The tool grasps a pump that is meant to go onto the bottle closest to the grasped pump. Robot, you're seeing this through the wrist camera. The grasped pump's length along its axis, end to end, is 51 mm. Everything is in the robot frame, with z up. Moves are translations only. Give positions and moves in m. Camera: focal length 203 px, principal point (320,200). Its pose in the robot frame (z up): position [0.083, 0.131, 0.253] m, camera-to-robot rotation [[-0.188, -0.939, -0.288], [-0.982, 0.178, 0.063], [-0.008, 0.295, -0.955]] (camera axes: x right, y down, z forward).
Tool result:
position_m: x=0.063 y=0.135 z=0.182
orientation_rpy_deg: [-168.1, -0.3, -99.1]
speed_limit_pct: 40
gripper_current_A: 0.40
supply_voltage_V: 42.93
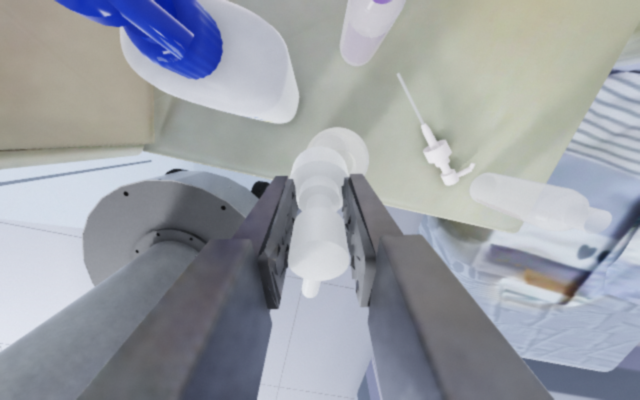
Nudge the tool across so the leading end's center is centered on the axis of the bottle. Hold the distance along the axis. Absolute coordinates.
x=0.060 y=0.124 z=0.182
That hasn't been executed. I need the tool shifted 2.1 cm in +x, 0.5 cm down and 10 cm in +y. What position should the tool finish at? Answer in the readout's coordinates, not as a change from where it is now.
x=0.084 y=0.235 z=0.177
